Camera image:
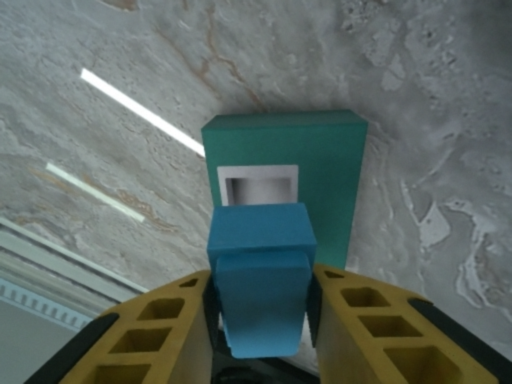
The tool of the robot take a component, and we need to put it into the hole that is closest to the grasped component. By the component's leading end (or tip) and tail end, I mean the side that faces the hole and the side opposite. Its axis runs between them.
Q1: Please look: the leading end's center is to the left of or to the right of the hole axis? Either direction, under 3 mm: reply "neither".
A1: neither
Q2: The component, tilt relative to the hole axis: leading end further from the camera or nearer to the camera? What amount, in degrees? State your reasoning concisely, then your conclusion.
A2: If it were straight, the component would be seen about 45° from end-on
It's seen about 52° from end-on
Its tail end leans 52 - 45 = 7° further from the camera, so its leading end points nearer to the camera
=> 7 degrees nearer
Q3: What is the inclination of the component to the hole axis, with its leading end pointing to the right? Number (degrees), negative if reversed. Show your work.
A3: Leading end at [260, 263]
20 mm back along its center line: [263, 309]
If it were straight, that would be at [257, 304]
The difference has a component of 6.9 px to the right
At about 2.84 px/mm, that's 6.9 / 2.84 = 2.4 mm
Its tail end leans asin(2.4 / 20) = 7° that way, so its leading end points to the left
=> -7
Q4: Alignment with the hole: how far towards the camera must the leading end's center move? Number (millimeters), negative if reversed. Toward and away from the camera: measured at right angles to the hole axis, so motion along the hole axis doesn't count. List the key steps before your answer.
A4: Leading end at [260, 263], hole at [260, 229]
Gap along the axis ≈ 38.5 mm
Pushed straight in, it lands at [265, 212]
Its miss has a component of 16.8 px nearer to the camera
Scale that way ≈ 1.42 px/mm
Offset = 16.8 / 1.42 = 11.8 mm
=> -11.8
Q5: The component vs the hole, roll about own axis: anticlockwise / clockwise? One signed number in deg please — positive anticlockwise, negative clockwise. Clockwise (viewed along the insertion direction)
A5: -2
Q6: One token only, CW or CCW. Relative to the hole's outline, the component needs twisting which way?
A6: CCW
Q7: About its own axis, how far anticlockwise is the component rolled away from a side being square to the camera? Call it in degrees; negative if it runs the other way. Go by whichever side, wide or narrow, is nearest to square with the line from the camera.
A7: -1
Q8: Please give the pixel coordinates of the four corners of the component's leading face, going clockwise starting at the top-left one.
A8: [213, 206], [304, 202], [293, 302], [230, 305]
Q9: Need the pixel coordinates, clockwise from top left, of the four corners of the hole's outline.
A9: [224, 178], [291, 176], [290, 270], [236, 269]
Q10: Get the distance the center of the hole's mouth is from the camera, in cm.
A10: 14.3 cm
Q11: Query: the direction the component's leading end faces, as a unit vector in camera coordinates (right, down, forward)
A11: [-0.03, -0.58, 0.81]
